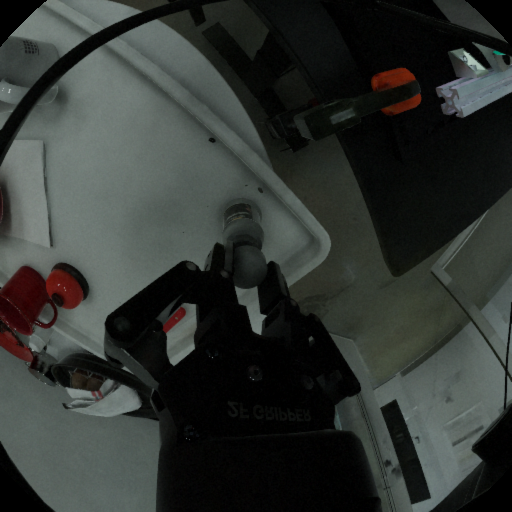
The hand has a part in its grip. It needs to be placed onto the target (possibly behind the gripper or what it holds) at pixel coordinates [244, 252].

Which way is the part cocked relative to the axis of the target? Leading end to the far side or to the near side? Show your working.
If it were straight, the part would be seen about 37° from end-on
It's seen about 27° from end-on
Its tail end leans 37 - 27 = 10° to the near side, so its leading end points to the far side
Final answer: far side

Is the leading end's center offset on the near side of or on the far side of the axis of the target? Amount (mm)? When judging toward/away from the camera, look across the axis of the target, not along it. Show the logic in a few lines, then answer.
Leading end at (245, 265), target at (244, 252)
Gap along the axis ≈ 20.4 mm
Pushed straight on, it lands at (244, 250)
Its miss has a component of 1.8 px to the near side
Scale that way ≈ 1.04 px/mm
Offset = 1.8 / 1.04 = 1.7 mm
Final answer: near side, 1.7 mm

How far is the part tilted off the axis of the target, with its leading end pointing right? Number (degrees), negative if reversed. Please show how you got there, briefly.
Leading end at (245, 265)
10 mm back along its center line: (247, 271)
If it were straight, that would be at (246, 274)
The difference has a component of 1.5 px right
At about 1.44 px/mm, that's 1.5 / 1.44 = 1.0 mm
Its tail end leans asin(1.0 / 10) = 6° that way, so its leading end points left
Final answer: -6

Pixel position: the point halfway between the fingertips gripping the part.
(245, 261)

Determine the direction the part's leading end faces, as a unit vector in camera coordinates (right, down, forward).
[-0.19, -0.40, 0.90]
